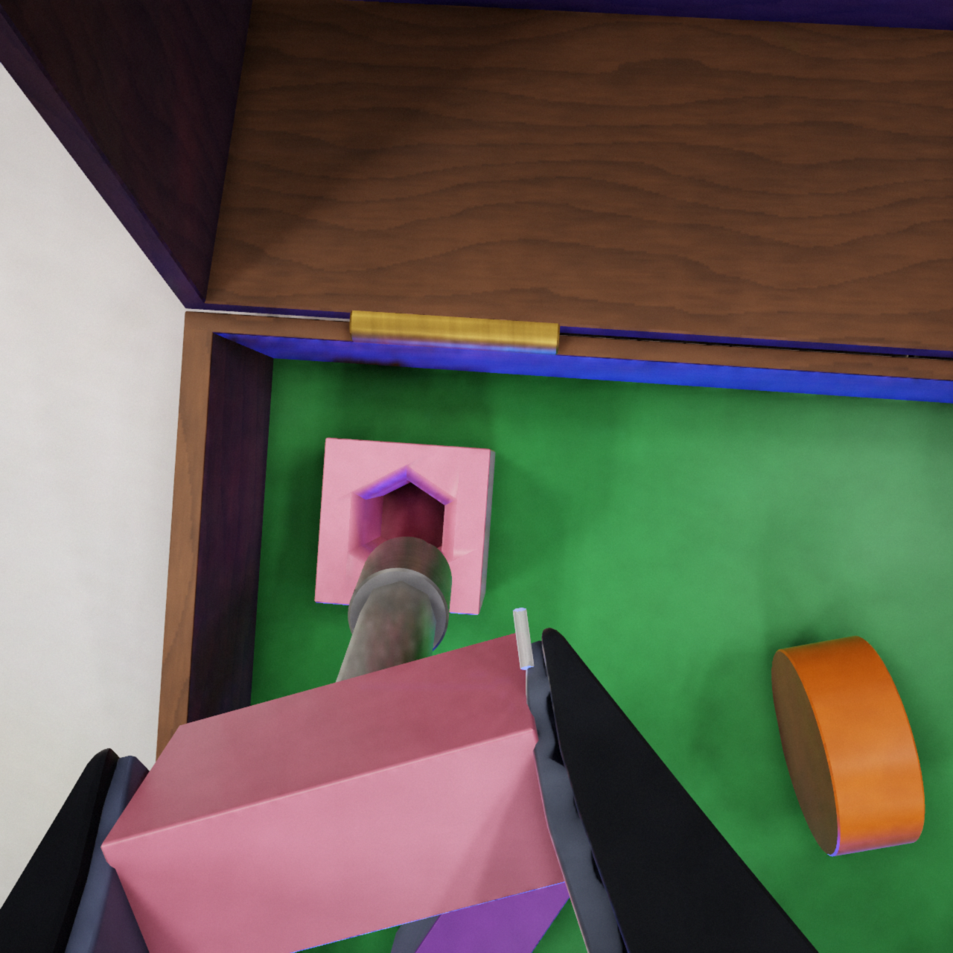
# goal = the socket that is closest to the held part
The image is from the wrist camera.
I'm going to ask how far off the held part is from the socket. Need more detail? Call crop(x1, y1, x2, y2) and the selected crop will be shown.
crop(250, 420, 560, 730)
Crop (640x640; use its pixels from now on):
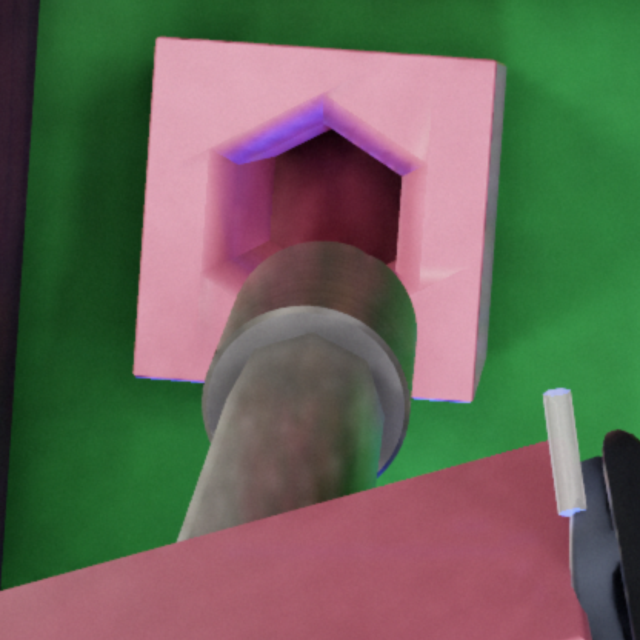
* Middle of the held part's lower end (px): [324, 329]
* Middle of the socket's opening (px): [314, 220]
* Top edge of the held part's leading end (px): [322, 239]
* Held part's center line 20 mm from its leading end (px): [296, 447]
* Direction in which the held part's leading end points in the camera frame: [0.00, -0.20, 0.98]
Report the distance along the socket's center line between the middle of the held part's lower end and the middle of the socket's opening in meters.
Unclear from nearly end-on: about 0.0240 to 0.0410 m. A look from the side would settle it.
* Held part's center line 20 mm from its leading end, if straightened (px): [279, 374]
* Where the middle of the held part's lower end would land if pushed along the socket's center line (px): [370, 283]
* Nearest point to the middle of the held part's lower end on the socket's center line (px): [254, 251]
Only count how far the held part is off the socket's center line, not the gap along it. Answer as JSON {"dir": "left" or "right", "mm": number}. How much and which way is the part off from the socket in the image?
{"dir": "right", "mm": 4.3}
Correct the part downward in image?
No
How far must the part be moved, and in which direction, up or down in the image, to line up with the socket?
4.8 mm up
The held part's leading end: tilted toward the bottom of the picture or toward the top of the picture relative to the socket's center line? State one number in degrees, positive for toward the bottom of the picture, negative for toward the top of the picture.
-11
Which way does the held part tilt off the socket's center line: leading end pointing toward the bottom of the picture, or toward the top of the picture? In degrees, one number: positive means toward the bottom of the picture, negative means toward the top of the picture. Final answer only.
-11
